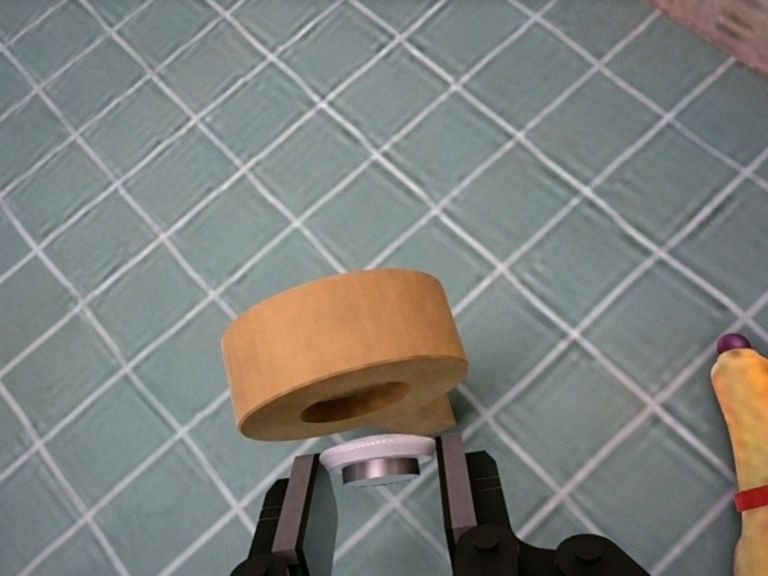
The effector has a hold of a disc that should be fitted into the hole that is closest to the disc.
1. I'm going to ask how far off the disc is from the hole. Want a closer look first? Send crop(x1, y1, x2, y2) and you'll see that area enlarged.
crop(280, 290, 520, 530)
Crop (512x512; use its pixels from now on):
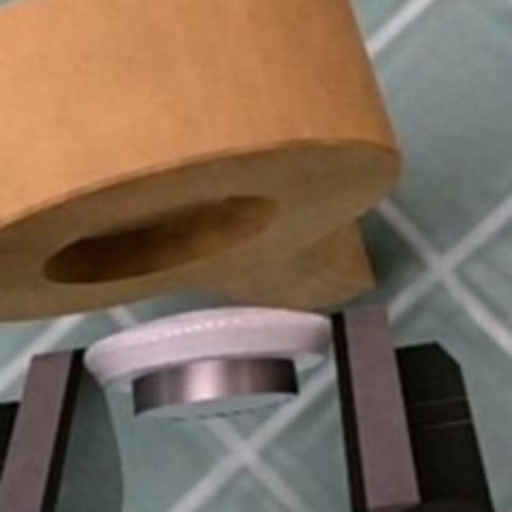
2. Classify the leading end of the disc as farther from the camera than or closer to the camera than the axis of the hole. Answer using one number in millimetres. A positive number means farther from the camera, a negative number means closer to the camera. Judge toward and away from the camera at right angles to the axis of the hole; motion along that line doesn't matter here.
-11
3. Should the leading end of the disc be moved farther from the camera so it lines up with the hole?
yes
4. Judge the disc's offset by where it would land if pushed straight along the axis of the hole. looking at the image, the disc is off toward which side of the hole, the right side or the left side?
the right side
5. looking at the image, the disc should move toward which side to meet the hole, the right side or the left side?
the left side
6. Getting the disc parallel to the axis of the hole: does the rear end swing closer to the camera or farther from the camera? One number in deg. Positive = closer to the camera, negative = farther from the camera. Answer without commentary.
1
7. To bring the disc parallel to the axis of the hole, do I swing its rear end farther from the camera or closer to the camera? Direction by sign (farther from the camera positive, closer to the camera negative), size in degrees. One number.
-1
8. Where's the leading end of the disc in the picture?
[206, 314]
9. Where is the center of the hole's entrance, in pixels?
[163, 241]
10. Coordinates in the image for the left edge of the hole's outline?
[42, 275]
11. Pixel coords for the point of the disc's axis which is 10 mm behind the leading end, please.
[216, 401]
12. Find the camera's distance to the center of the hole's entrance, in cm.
19.9 cm
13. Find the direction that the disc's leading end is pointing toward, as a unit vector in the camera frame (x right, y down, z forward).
[-0.12, -0.92, 0.36]
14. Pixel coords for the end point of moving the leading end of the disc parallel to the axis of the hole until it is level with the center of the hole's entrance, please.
[179, 215]
